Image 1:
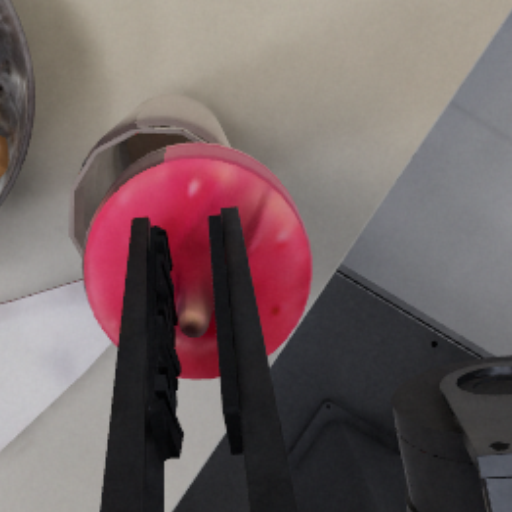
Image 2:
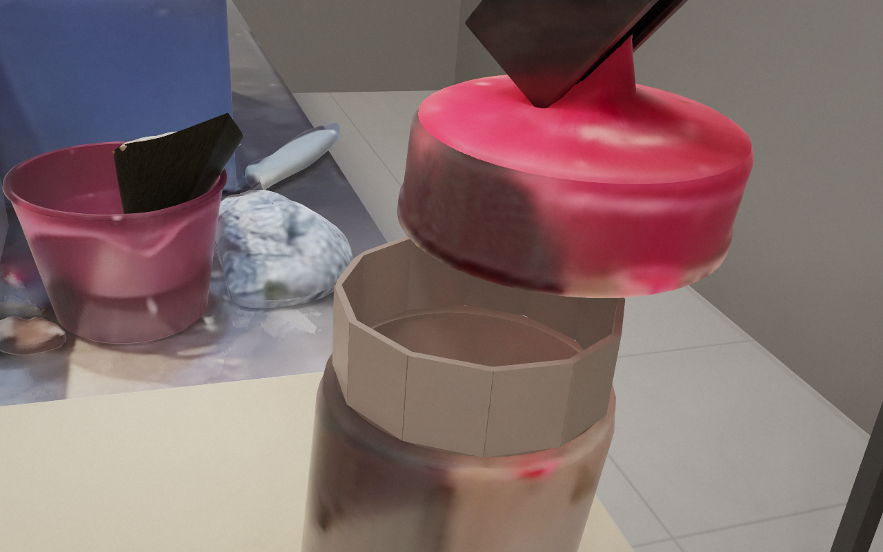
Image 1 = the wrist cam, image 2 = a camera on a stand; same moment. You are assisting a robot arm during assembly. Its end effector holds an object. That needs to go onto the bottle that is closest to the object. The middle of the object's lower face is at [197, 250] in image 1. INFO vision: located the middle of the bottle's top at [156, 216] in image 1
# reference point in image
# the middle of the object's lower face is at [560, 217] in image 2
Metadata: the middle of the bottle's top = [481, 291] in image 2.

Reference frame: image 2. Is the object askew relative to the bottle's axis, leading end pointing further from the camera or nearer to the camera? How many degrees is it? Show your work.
Leading end at [560, 217]
20 mm back along its center line: [574, 114]
If it were straight, that would be at [575, 113]
The difference has a component of 0.8 px nearer to the camera
At about 1.56 px/mm, that's 0.8 / 1.56 = 0.5 mm
Its back end leans asin(0.5 / 20) = 1° that way, so its leading end points further from the camera
Answer: further, 1 degree
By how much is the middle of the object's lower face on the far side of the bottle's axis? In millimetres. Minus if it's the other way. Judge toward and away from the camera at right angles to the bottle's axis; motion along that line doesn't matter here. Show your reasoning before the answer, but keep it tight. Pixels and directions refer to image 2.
Leading end at [560, 217], bottle at [481, 291]
Gap along the axis ≈ 14.0 mm
Pushed straight on, it lands at [551, 284]
Its miss has a component of 15.4 px further from the camera
Scale that way ≈ 2.36 px/mm
Offset = 15.4 / 2.36 = 6.5 mm
Answer: 6.5
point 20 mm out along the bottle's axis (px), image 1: [151, 228]
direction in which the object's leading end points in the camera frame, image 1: [0.04, -0.16, 0.99]
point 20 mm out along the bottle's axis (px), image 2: [491, 192]
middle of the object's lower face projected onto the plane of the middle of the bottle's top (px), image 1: [197, 240]
